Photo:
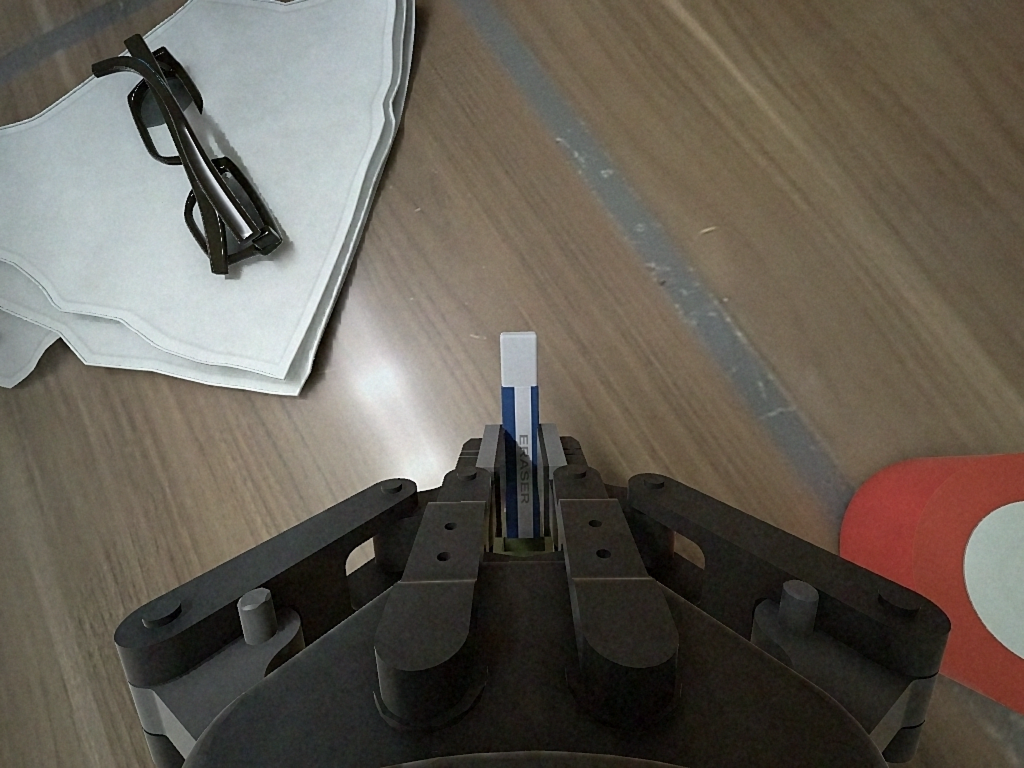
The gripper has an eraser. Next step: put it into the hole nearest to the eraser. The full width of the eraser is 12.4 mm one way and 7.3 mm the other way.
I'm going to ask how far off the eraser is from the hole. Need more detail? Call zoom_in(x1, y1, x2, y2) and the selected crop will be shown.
zoom_in(390, 410, 590, 610)
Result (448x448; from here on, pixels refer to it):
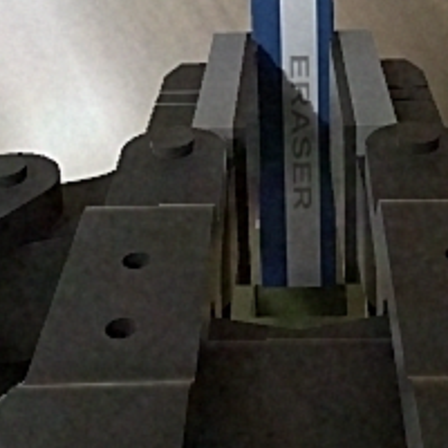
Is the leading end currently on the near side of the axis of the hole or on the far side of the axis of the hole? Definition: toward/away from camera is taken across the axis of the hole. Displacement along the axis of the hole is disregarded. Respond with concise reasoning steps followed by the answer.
Leading end at (298, 275), hole at (299, 299)
Gap along the axis ≈ 1.8 mm
Pushed straight in, it lands at (298, 285)
Its miss has a component of 14.7 px to the far side
Scale that way ≈ 3.08 px/mm
Offset = 14.7 / 3.08 = 4.8 mm
So: far side
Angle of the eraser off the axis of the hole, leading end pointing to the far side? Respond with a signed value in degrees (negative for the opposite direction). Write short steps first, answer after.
If it were straight, the eraser would be seen about 62° from end-on
It's seen about 56° from end-on
Its rear end leans 62 - 56 = 6° to the near side, so its leading end points to the far side
So: 6
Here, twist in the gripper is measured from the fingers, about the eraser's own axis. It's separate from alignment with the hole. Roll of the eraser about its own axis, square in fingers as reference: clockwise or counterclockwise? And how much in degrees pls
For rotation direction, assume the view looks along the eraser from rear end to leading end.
counterclockwise, 1 degree
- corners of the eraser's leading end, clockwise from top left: (261, 263), (334, 261), (337, 287), (260, 289)
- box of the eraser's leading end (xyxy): [260, 261, 337, 289]
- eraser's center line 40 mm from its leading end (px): (293, 51)
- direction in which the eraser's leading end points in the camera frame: [0.03, 0.96, 0.27]
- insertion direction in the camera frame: [0.04, 0.99, 0.16]
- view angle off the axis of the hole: 61 degrees
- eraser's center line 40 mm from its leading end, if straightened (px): (288, 42)
